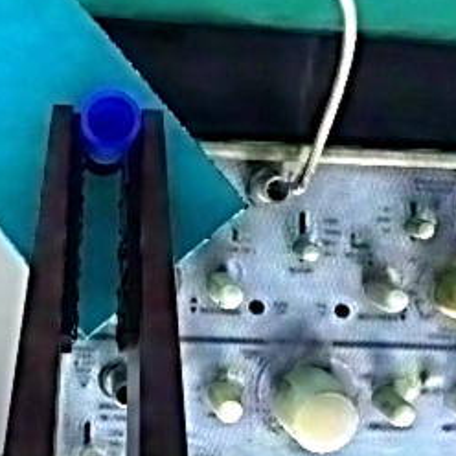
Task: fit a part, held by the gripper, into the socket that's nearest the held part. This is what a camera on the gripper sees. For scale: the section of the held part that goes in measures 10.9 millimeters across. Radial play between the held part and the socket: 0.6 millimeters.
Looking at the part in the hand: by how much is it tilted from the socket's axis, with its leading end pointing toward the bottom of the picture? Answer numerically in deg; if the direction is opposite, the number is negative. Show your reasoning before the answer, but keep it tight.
Leading end at [105, 145]
20 mm back along its center line: [109, 126]
If it were straight, that would be at [109, 132]
The difference has a component of 6.9 px toward the top of the picture
At about 5.16 px/mm, that's 6.9 / 5.16 = 1.3 mm
Its tail end leans asin(1.3 / 20) = 4° that way, so its leading end points toward the bottom of the picture
=> +4

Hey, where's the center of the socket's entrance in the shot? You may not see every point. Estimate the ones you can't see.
[103, 152]

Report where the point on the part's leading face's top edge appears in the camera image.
[105, 125]

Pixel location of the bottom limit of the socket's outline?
[103, 176]

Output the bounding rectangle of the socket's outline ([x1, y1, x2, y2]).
[79, 128, 127, 175]

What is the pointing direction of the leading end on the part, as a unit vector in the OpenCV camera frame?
[0.01, 0.13, 0.99]

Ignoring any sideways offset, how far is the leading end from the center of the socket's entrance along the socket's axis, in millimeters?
Unclear from nearly end-on: probably 10 to 26 mm. A look from the side would help.

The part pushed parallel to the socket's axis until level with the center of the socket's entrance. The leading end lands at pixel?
[103, 152]
